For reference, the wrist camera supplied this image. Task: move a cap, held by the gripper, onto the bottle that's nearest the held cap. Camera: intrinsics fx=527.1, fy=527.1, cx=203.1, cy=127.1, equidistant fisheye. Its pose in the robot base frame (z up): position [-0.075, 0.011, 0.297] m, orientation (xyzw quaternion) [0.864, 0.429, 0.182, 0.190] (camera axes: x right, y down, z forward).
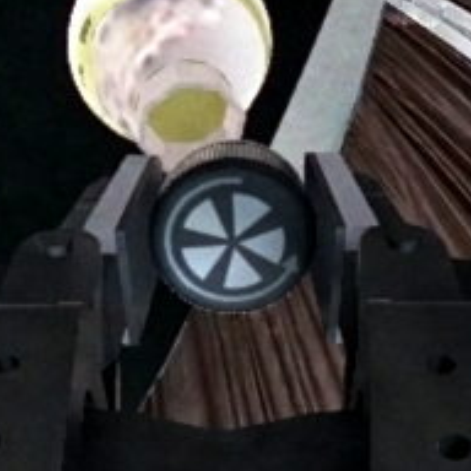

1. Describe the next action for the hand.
Swing the cap's back end 6.6° right and 21.4° farther from the camera, pivoting on its leading end. Shift the cap 3.7 mm left and 9.7 mm closer to the camera. Then slide it straight on.

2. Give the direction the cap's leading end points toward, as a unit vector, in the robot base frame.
[0.38, -0.02, -0.92]

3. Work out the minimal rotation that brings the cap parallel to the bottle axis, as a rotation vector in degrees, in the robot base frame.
[1, 22, 0]

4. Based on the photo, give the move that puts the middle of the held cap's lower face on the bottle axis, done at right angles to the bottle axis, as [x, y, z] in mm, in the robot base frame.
[-10.3, 0.0, 0.0]

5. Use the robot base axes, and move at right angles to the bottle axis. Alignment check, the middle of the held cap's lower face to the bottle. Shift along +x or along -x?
-x
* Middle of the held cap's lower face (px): (233, 213)
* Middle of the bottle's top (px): (191, 130)
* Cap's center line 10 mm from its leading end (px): (233, 230)
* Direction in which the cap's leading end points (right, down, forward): [0.06, -0.18, 0.98]
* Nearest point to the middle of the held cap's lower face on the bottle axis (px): (205, 182)
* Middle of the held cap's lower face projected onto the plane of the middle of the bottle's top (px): (216, 159)
